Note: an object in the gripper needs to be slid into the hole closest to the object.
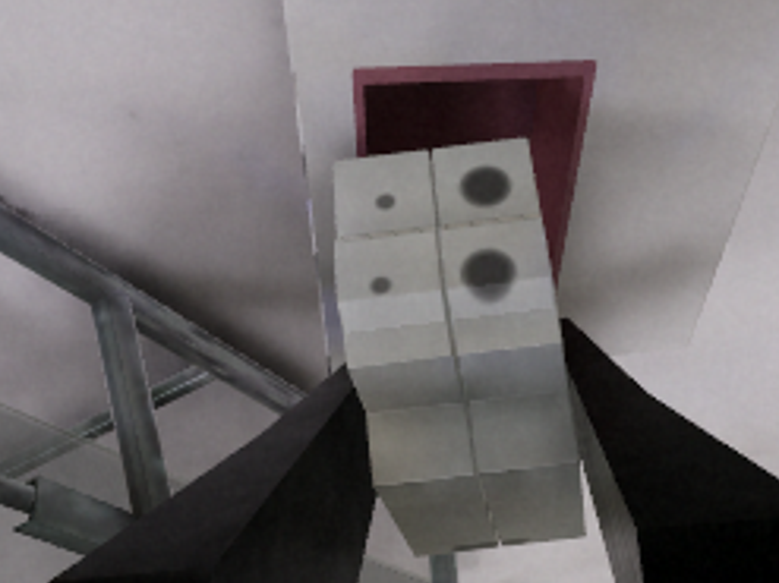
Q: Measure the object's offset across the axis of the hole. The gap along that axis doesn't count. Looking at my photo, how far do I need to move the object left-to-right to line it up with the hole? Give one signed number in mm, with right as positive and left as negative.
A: +3.1 mm
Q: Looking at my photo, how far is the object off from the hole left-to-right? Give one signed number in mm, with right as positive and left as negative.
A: -3.1 mm
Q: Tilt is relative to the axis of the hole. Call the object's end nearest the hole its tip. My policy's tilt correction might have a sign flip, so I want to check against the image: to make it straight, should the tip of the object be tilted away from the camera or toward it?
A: The tip should be tilted away from the camera.
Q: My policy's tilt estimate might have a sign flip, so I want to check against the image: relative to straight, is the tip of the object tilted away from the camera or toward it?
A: The tip is tilted toward the camera.
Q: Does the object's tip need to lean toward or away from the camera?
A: It needs to lean away from the camera.
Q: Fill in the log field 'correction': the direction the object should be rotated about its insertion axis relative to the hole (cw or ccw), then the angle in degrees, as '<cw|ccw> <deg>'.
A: cw 10
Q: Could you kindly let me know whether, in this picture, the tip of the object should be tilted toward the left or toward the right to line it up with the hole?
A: The tip should be tilted toward the left.
